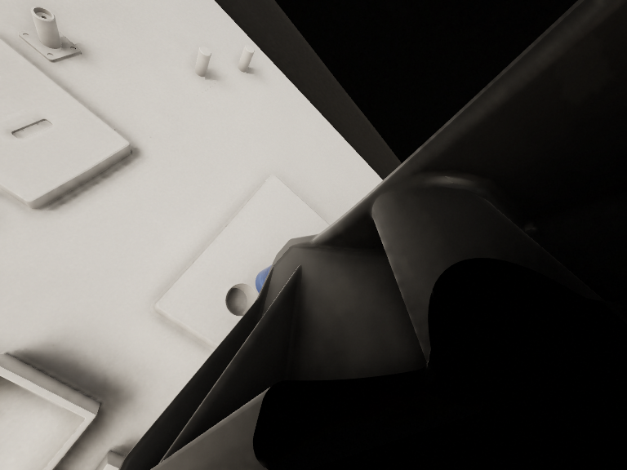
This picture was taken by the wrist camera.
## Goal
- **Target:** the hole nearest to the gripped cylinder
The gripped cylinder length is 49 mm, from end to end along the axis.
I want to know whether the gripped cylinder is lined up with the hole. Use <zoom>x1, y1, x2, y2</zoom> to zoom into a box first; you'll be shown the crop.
<zoom>210, 230, 320, 340</zoom>
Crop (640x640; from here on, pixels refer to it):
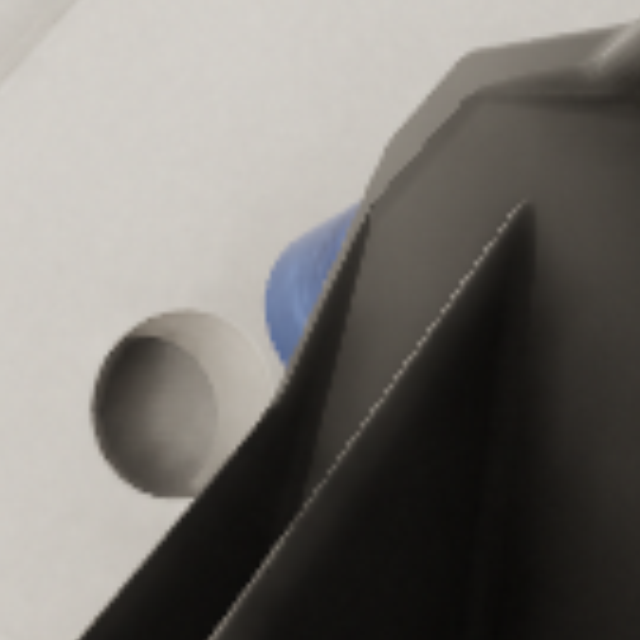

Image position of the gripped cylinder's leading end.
[344, 313]

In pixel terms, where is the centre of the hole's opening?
[185, 402]

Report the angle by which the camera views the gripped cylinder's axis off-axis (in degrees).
25

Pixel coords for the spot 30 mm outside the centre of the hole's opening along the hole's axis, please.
[315, 354]

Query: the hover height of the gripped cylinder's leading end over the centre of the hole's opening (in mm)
13.6

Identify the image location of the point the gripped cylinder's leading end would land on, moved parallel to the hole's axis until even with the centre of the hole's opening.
[286, 336]

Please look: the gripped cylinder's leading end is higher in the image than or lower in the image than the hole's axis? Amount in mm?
2.3 mm higher

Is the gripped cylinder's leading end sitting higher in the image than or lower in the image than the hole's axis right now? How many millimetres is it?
2.3 mm higher

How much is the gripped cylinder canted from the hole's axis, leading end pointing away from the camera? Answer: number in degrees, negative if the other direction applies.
1

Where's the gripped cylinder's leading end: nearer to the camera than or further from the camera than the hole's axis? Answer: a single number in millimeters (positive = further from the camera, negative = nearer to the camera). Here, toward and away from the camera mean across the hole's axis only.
11.3

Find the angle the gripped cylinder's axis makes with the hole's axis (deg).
1
